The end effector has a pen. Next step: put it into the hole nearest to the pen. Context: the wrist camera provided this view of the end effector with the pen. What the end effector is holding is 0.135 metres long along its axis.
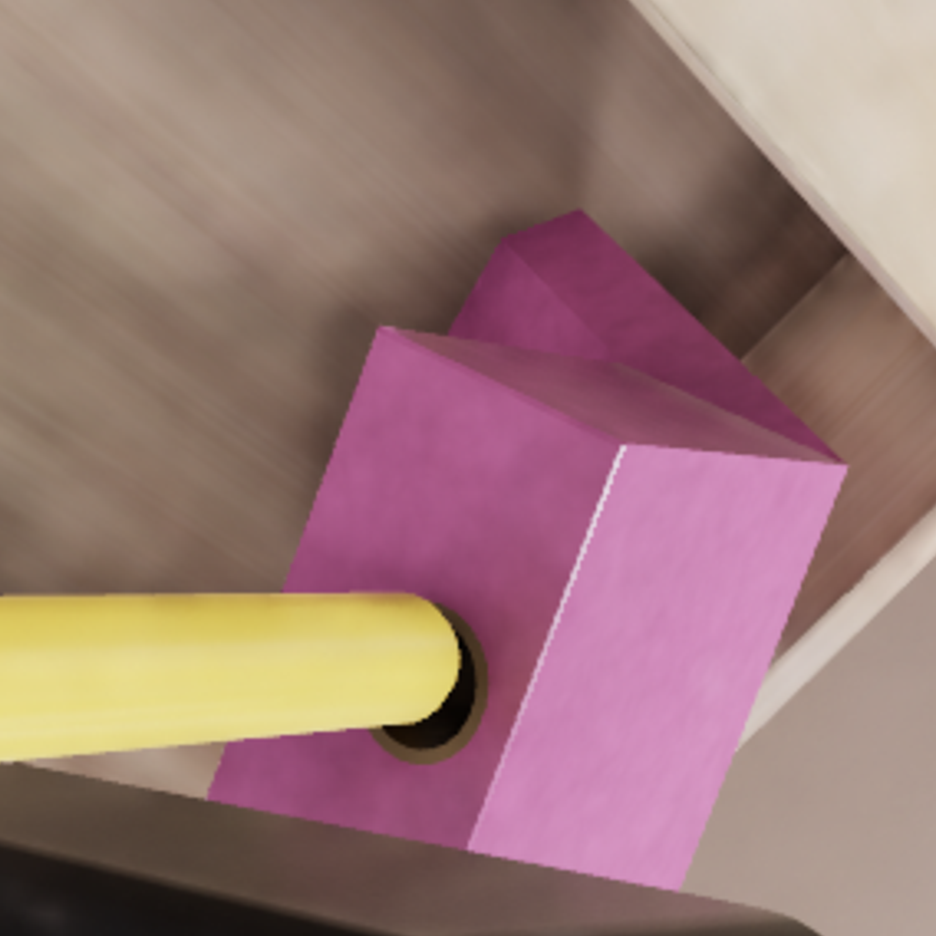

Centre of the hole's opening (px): (420, 681)
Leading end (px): (417, 657)
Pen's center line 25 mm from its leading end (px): (287, 666)
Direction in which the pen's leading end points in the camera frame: [0.58, 0.09, 0.81]
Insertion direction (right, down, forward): [0.59, 0.10, 0.80]
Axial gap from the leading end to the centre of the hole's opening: 3.9 mm
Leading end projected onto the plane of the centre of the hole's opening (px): (435, 656)
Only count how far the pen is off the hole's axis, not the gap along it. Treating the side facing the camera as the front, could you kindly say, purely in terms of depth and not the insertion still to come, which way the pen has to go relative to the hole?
Toward the back
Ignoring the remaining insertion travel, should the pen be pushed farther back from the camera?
Yes.
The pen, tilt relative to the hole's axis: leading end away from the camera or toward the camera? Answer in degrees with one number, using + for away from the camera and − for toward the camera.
0.5
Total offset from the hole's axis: 3.7 mm
